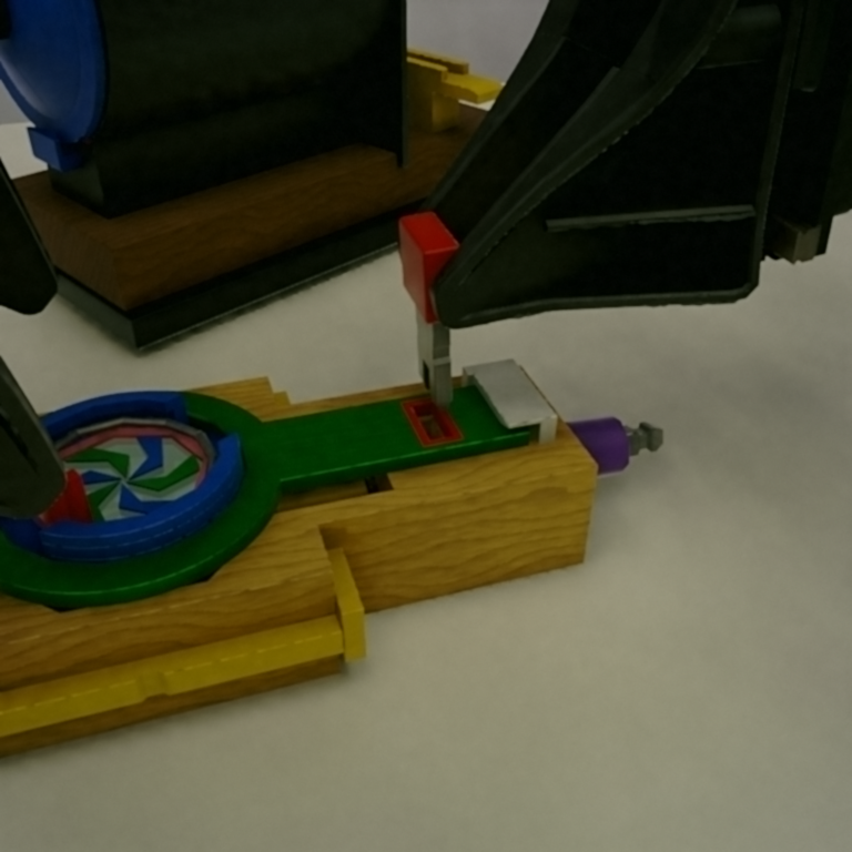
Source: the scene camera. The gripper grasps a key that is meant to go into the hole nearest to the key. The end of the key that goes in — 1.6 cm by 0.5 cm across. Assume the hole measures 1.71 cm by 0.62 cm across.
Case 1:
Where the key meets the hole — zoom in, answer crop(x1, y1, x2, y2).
crop(270, 120, 610, 460)
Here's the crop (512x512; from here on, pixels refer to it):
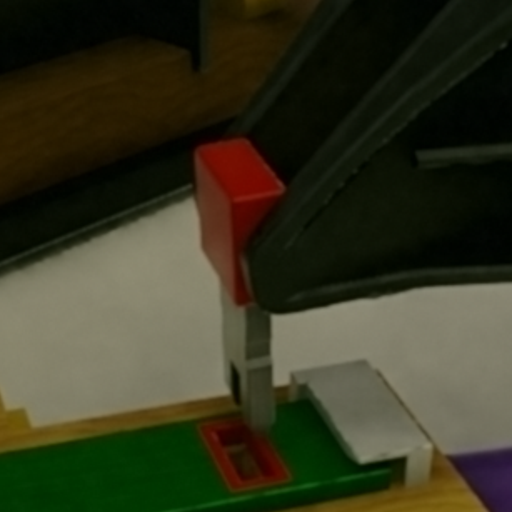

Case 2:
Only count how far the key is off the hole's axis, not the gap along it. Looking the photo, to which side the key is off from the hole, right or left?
Right

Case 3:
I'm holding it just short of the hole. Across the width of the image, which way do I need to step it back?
To the left.

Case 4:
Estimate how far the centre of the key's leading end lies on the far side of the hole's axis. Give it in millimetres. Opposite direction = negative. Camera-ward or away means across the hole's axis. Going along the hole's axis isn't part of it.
+2.7

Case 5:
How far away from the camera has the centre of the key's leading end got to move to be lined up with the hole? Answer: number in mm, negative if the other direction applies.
-2.7

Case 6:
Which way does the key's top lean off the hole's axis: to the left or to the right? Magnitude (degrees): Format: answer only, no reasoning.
2.5° left

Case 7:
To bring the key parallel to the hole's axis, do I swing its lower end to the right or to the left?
left

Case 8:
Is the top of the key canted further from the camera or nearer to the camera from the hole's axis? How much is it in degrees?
2.3° nearer

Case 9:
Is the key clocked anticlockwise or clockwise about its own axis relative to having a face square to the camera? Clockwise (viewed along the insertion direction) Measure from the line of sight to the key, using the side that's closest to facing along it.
anticlockwise
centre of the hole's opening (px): (243, 451)
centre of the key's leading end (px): (249, 417)
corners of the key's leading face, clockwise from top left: (230, 399), (246, 395), (270, 437), (253, 440)
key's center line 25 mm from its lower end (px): (245, 305)
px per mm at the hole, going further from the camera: 3.0
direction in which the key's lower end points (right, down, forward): [0.04, 0.79, 0.61]
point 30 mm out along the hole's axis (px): (244, 315)
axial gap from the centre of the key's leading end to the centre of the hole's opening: 6.1 mm
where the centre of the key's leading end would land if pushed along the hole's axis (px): (249, 443)
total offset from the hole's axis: 3.0 mm
